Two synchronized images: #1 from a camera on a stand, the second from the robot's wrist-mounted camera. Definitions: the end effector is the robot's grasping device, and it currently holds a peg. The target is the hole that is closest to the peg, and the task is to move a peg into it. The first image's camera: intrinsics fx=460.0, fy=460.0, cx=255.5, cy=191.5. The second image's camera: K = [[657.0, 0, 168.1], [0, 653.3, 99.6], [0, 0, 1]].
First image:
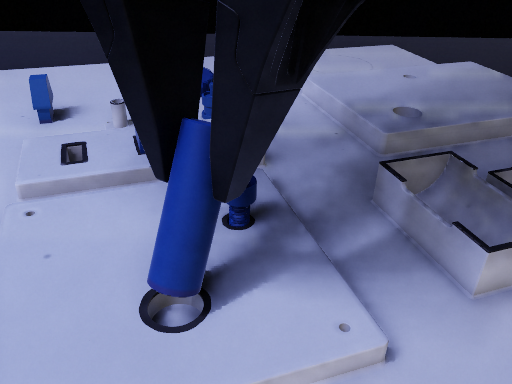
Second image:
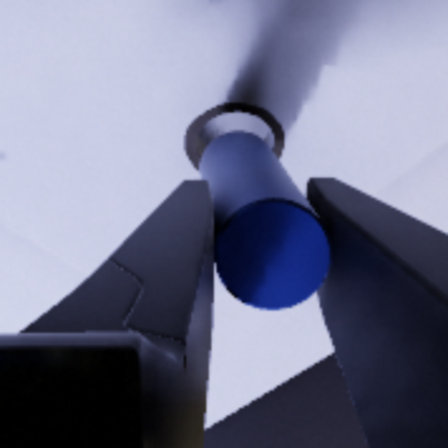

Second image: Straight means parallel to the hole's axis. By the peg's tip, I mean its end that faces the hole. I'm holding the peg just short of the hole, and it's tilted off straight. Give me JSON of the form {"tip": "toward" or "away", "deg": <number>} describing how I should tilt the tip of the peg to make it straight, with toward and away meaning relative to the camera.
{"tip": "toward", "deg": 24}

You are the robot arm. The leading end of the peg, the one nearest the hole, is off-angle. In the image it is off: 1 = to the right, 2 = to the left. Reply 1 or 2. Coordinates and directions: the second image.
2
